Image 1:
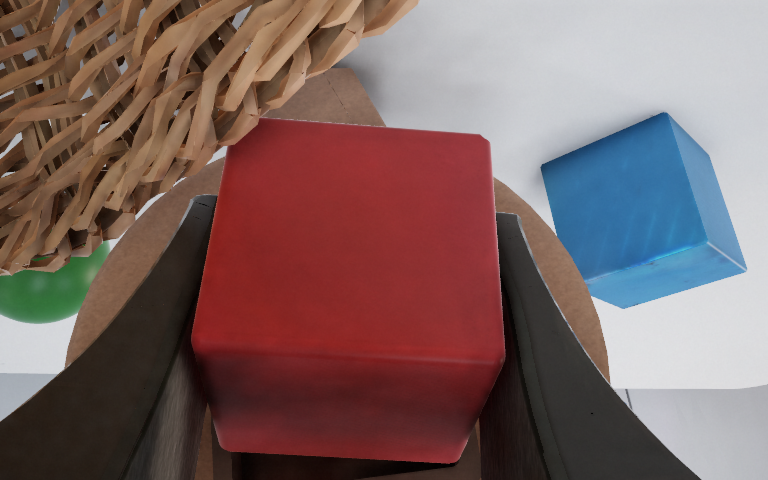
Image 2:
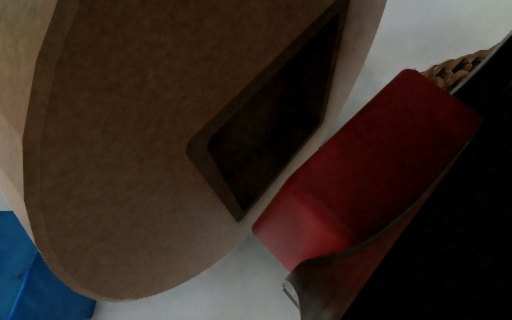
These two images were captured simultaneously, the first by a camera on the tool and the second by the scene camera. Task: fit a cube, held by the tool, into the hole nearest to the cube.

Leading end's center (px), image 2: (316, 158)
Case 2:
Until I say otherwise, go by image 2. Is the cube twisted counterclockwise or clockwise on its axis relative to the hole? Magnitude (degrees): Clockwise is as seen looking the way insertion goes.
Clockwise, 9 degrees
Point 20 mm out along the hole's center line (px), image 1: (332, 345)
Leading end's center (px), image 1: (346, 352)
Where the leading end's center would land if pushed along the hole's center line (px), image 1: (348, 367)
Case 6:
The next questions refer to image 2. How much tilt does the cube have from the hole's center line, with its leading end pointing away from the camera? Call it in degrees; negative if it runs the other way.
-8
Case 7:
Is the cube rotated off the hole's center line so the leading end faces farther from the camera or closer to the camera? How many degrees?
Closer, 8 degrees
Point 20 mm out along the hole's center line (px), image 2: (336, 162)
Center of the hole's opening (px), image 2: (283, 130)
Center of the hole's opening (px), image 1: (337, 367)
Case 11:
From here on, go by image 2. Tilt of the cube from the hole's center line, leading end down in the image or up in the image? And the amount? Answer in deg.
Up, 11 degrees
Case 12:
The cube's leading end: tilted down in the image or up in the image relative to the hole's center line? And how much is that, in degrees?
Up, 11 degrees
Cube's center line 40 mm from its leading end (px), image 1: (356, 251)
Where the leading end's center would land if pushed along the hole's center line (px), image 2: (278, 135)
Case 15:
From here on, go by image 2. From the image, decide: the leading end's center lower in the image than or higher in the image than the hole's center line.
Lower
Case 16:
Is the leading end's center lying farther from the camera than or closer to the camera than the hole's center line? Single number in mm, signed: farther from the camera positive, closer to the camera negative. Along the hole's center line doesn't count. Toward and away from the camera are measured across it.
-1.7
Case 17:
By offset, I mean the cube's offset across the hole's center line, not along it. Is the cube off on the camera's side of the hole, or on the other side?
the camera's side
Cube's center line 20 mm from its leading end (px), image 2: (368, 206)
